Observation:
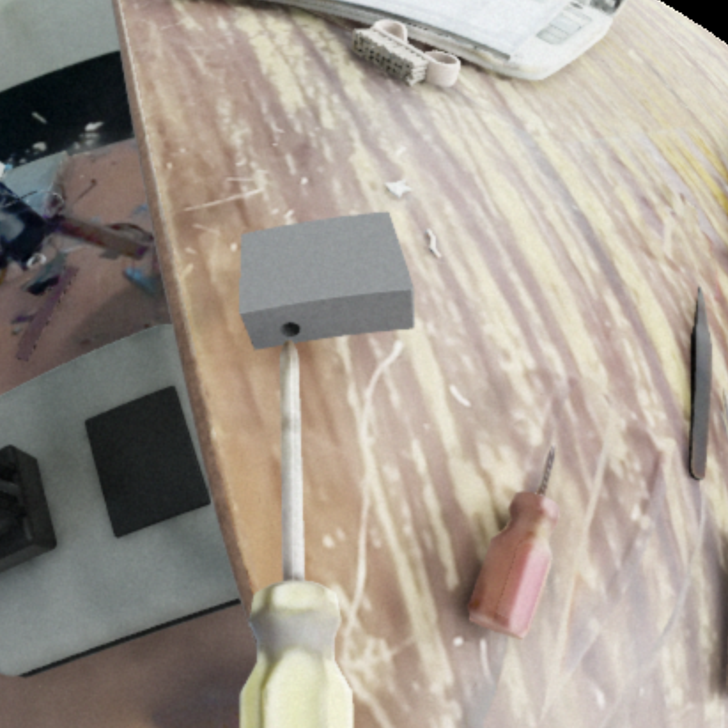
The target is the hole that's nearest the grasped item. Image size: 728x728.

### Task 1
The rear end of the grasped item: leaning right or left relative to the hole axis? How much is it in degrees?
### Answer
left, 2°
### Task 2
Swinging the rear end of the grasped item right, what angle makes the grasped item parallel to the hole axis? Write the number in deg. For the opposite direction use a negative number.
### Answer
2
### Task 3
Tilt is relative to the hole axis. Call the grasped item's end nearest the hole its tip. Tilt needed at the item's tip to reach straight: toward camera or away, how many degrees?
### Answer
Away, 4°
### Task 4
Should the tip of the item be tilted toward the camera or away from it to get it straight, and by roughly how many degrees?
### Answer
Away from the camera, 4°
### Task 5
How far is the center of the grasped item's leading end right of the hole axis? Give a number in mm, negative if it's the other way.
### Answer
-0.6
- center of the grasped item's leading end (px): (288, 341)
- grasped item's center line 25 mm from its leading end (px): (289, 414)
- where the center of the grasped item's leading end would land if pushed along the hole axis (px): (287, 325)
